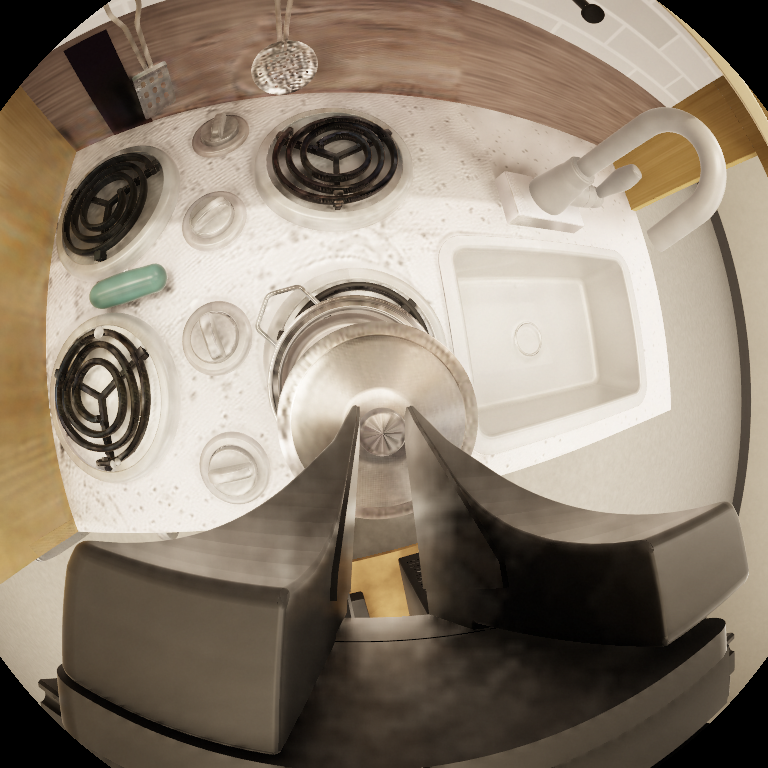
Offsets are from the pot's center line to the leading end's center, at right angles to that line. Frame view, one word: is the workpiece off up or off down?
down
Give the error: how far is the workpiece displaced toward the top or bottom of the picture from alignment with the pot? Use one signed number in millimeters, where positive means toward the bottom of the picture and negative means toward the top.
+19 mm
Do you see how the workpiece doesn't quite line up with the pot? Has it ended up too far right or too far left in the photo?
It's ended up too far right.
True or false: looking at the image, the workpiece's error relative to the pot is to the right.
True
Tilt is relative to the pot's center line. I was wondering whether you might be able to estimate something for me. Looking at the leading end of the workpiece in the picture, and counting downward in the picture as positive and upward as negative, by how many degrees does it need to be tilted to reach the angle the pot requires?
+4°
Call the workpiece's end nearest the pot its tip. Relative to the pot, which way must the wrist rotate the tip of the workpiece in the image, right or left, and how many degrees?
Left, 7 degrees
